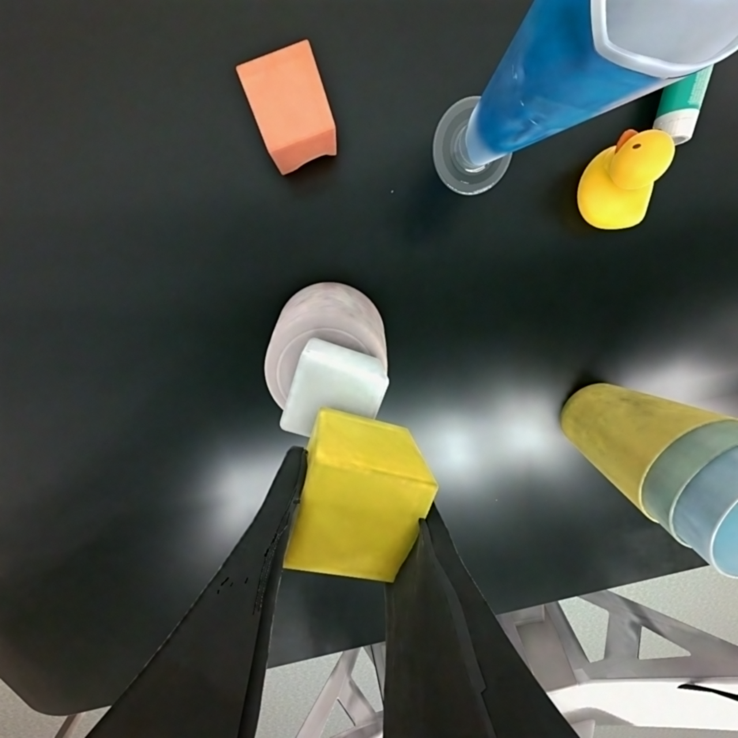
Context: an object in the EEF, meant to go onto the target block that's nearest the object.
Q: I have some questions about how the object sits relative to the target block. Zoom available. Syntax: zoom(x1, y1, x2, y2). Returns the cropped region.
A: zoom(240, 240, 500, 500)
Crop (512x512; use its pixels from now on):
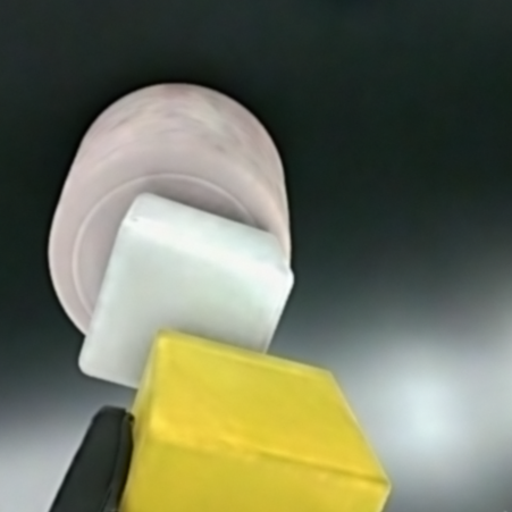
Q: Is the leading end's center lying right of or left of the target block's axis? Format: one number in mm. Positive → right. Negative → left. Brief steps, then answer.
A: Leading end at (219, 428), target block at (185, 327)
Gap along the axis ≈ 3.1 mm
Pushed straight on, it lands at (218, 419)
Its miss has a component of 31.0 px right
Scale that way ≈ 5.23 px/mm
Offset = 31.0 / 5.23 = 5.9 mm
Answer: 5.9
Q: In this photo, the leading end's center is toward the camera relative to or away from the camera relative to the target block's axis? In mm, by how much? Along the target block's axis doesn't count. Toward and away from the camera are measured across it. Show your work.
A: Leading end at (219, 428), target block at (185, 327)
Gap along the axis ≈ 3.1 mm
Pushed straight on, it lands at (218, 419)
Its miss has a component of 92.6 px away from the camera
Scale that way ≈ 4.59 px/mm
Offset = 92.6 / 4.59 = 20.2 mm
Answer: away, 20.2 mm
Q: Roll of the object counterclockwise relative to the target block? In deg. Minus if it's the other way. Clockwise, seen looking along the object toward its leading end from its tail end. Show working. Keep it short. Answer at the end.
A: Across its leading end, its midline runs from (132, 409) to (301, 447)
Matched to the target block, that would run from (132, 407) to (300, 449)
So it's rolled about 2° counterclockwise
Answer: 2
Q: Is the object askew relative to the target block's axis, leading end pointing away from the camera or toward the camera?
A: away
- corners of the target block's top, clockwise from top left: (124, 222), (297, 277), (239, 419), (76, 376)
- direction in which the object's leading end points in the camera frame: [-0.12, -0.27, 0.96]
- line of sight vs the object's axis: 33 degrees
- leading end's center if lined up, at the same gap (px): (185, 335)
